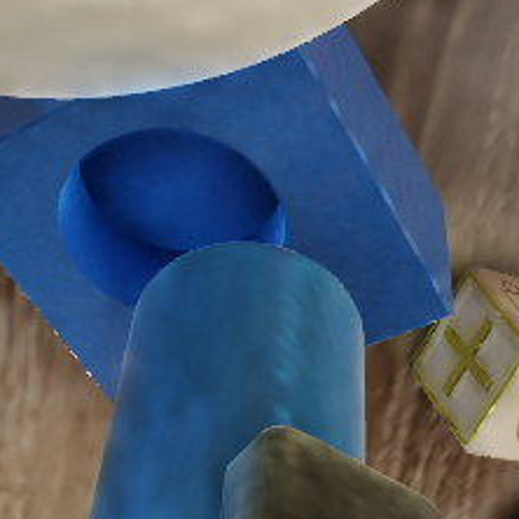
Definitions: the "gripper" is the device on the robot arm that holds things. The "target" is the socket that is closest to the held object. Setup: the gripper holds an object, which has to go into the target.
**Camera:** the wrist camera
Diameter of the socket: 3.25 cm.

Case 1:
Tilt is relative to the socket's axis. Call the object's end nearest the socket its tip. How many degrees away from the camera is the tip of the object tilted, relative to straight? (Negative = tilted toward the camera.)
2°
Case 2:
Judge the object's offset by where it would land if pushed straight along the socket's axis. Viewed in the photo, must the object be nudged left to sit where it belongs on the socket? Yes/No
Yes
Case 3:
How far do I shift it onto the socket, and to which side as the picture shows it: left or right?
12.5 mm to the left
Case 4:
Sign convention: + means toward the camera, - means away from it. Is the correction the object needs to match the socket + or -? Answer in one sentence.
The correction is -.
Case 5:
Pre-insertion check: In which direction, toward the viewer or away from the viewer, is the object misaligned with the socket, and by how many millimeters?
Toward the viewer, 1.6 mm
